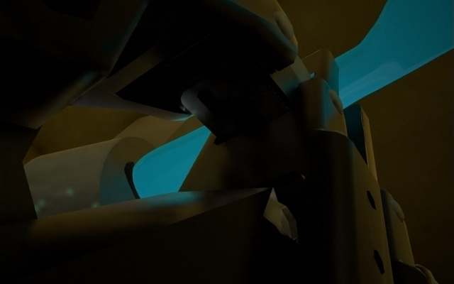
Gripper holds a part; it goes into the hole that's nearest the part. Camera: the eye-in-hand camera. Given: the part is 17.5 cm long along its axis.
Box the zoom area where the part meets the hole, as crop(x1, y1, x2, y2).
crop(100, 140, 220, 260)
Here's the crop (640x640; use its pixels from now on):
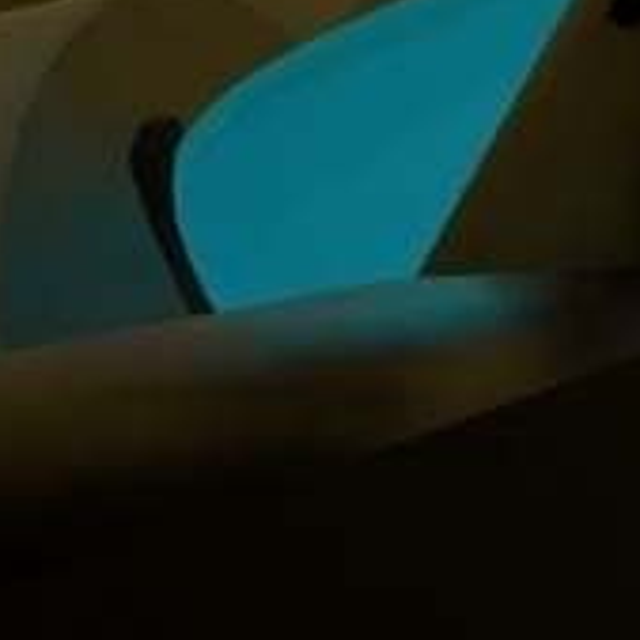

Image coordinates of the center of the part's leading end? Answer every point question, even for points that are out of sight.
[230, 300]

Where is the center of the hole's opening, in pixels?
[225, 295]

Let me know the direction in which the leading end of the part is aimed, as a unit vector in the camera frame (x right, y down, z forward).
[-0.82, 0.47, 0.34]

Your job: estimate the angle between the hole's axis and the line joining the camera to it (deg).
53

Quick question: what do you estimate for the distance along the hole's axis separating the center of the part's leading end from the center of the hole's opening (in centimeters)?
0.17

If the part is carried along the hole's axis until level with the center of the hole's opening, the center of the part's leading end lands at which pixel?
[210, 303]

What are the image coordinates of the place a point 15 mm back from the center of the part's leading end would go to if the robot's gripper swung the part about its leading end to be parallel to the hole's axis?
[410, 274]

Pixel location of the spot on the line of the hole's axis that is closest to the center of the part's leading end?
[244, 292]

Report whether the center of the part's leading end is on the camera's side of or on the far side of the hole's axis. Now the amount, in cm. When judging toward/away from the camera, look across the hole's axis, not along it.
0.18 cm to the camera's side

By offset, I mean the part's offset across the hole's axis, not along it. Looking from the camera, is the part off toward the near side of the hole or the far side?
Near side

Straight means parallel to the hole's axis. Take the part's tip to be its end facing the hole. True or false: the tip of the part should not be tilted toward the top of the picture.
False

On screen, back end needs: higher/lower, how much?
Lower, 18°

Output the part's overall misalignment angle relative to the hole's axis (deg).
18
